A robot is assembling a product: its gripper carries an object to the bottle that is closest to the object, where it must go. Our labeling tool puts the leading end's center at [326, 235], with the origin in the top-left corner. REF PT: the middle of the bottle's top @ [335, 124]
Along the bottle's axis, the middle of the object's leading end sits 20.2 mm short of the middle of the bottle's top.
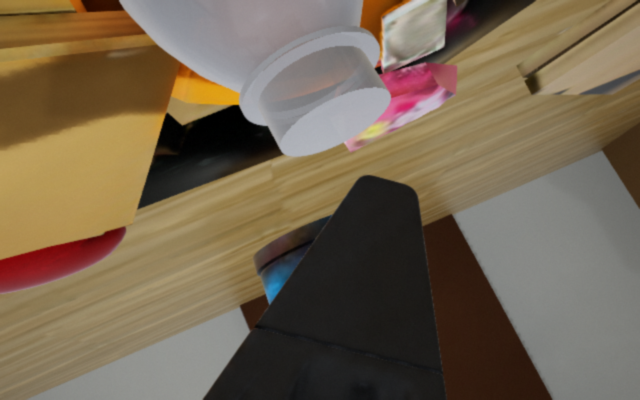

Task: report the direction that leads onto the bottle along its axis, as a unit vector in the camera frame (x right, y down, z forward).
[-0.42, -0.87, 0.25]
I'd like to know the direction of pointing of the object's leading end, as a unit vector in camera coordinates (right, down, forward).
[-0.33, -0.90, 0.27]
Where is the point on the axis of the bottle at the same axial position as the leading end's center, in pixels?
[378, 208]
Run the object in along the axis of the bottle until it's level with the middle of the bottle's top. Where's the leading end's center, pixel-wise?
[286, 151]
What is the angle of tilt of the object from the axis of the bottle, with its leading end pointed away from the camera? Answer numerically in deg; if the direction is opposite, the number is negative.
1.2
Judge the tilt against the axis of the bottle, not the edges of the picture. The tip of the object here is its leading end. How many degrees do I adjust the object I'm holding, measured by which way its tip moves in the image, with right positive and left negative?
-5.1°
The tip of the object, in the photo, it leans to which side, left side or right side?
right
